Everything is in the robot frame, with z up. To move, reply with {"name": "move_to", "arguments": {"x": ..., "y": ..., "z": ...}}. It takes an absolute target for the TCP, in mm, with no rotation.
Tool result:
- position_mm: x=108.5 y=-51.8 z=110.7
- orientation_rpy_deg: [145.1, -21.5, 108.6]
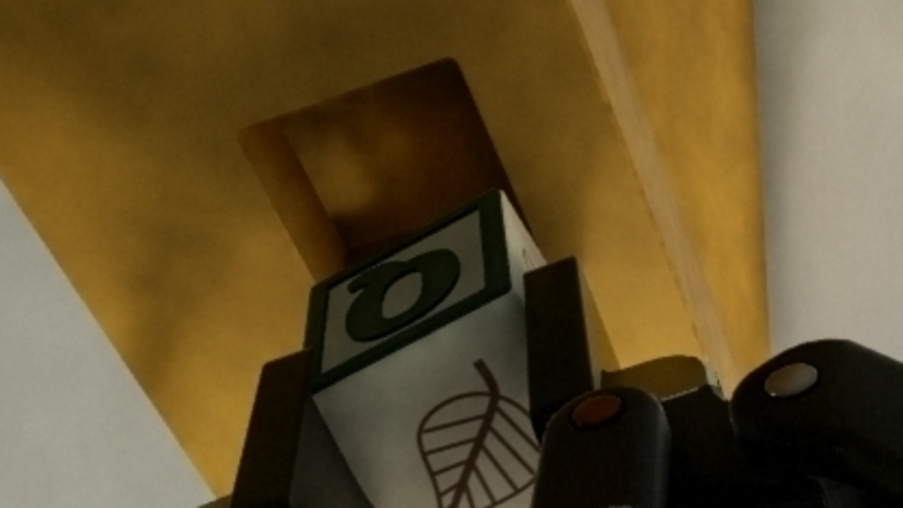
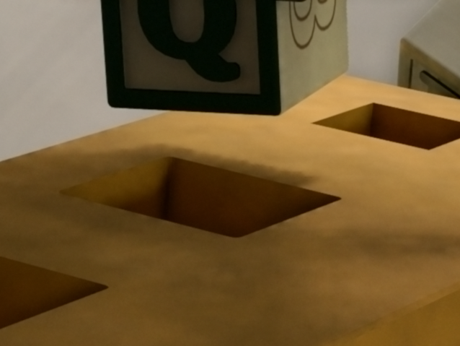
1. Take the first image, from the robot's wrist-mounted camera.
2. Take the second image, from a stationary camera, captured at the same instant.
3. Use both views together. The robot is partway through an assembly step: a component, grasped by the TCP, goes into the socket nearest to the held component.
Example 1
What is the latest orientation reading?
[145.1, -21.5, 108.6]
